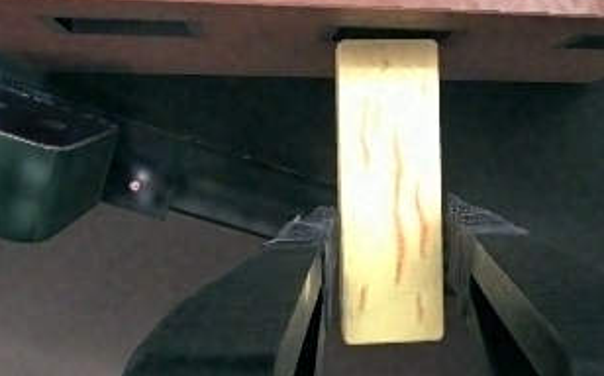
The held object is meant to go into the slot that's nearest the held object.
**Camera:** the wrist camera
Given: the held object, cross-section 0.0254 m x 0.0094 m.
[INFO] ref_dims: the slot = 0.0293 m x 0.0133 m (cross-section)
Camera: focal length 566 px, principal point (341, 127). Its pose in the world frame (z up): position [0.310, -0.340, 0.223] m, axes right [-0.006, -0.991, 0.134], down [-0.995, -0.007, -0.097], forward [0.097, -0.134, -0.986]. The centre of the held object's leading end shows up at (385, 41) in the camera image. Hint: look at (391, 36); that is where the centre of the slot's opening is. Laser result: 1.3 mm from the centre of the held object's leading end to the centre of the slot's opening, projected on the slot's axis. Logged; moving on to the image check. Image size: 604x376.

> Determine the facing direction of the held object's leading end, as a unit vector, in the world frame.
[1.00, 0.03, 0.09]
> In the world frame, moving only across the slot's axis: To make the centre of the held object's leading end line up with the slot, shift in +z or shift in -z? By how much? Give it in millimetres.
+z, 0.6 mm
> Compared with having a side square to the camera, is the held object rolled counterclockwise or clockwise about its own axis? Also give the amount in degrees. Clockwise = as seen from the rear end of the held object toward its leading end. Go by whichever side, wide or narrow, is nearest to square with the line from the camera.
clockwise, 9°
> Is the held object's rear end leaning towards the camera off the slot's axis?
no
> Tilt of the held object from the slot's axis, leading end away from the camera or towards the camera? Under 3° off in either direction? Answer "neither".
towards
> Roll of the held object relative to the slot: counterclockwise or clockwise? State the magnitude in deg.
counterclockwise, 4°
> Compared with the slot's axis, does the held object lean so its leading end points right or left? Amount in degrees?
0°
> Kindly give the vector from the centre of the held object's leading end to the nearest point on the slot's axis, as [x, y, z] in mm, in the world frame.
[0.0, -1.4, 0.6]
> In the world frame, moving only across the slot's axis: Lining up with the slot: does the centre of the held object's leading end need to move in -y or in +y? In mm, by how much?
-y, 1.4 mm
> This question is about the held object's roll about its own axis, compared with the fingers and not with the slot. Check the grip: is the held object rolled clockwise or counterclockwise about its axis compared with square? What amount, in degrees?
clockwise, 6°
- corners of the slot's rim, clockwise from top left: (337, 27), (454, 31), (438, 44), (331, 40)
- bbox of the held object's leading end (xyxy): [335, 38, 438, 45]
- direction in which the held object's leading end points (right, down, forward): [-0.02, -1.00, 0.01]
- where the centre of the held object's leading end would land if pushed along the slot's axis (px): (385, 36)
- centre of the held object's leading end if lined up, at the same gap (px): (391, 41)
